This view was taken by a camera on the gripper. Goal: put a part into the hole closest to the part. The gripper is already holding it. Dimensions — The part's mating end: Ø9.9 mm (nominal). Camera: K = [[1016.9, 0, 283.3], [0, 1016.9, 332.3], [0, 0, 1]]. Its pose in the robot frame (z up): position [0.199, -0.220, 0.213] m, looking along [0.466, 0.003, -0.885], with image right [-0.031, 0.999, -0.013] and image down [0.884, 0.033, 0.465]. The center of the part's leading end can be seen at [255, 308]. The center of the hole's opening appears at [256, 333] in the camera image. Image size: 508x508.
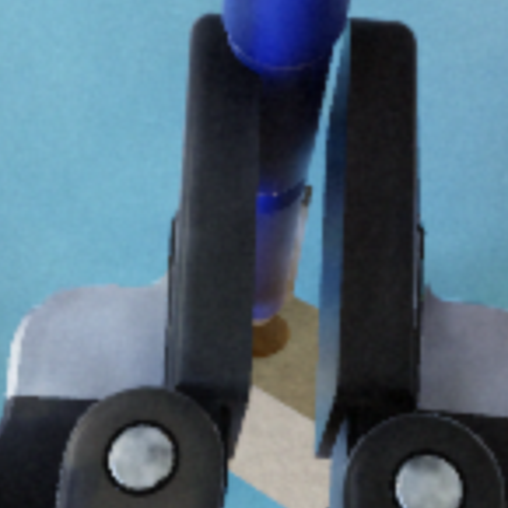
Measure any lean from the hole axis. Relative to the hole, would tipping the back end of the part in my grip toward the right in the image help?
No
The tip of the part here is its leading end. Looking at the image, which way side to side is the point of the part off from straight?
Left
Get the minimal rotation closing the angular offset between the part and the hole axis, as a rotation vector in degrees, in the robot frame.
[1, -26, 3]
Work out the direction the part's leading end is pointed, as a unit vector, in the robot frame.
[0.69, -0.05, -0.72]
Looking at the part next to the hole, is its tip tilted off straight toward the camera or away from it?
Its tip is tilted off away from the camera.
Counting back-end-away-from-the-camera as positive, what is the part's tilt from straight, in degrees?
-26.4 degrees
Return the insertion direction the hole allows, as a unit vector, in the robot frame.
[0.94, 0.00, -0.34]
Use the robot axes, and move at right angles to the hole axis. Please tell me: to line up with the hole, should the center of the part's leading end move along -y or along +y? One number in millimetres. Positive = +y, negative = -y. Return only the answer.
0
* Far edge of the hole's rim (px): [256, 308]
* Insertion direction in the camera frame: [-0.02, 0.68, 0.74]
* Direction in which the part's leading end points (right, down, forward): [-0.06, 0.28, 0.96]
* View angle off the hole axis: 42.5 deg
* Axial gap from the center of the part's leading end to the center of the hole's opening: 6 mm
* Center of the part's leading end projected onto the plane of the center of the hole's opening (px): [255, 332]
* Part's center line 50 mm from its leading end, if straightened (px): [256, 49]
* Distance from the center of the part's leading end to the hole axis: 0 mm
